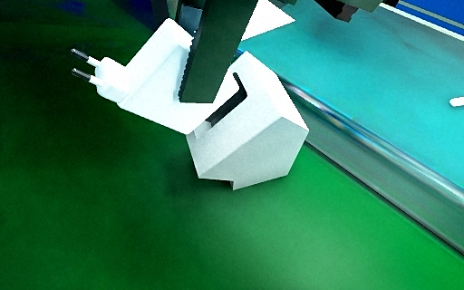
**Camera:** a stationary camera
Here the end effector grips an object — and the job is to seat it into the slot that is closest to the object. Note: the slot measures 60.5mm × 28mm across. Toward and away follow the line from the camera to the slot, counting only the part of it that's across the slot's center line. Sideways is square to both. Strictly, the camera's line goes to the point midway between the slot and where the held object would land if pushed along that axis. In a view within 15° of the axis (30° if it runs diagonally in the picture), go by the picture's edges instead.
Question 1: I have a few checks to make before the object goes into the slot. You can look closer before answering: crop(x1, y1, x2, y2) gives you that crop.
crop(0, 0, 280, 280)
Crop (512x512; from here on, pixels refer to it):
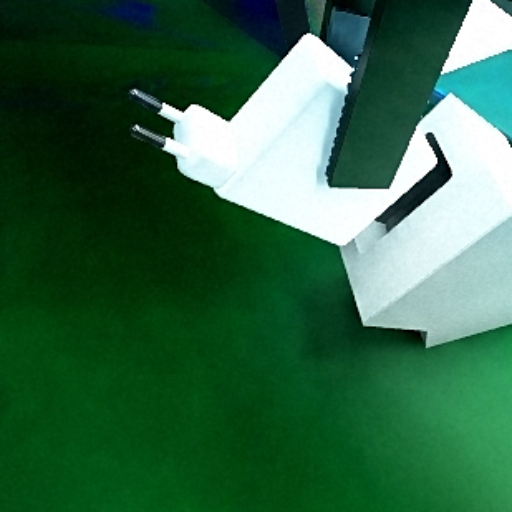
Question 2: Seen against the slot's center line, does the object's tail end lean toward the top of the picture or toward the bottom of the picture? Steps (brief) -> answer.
Leading end at (380, 188)
50 mm back along its center line: (289, 132)
If it were straight, that would be at (282, 146)
The difference has a component of 15.7 px toward the top of the picture
At about 2.84 px/mm, that's 15.7 / 2.84 = 5.5 mm
Its tail end leans asin(5.5 / 50) = 6° that way, so its leading end points toward the bottom of the picture
Final answer: up
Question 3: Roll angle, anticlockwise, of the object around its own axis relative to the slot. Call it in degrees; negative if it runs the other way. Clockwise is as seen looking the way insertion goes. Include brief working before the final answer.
Across its leading end, its midline runs from (336, 227) to (429, 144)
Matched to the slot, that would run from (335, 224) to (431, 147)
So it's rolled about 5° anticlockwise
Final answer: 5
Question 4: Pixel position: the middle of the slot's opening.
(394, 195)
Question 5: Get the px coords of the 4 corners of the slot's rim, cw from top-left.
(344, 210), (431, 128), (454, 175), (360, 256)
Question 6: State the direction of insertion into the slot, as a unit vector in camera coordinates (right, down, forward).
[0.62, 0.16, 0.76]
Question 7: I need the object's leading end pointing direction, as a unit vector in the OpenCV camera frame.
[0.57, 0.26, 0.78]
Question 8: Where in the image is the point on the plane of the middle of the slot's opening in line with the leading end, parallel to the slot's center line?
(393, 193)
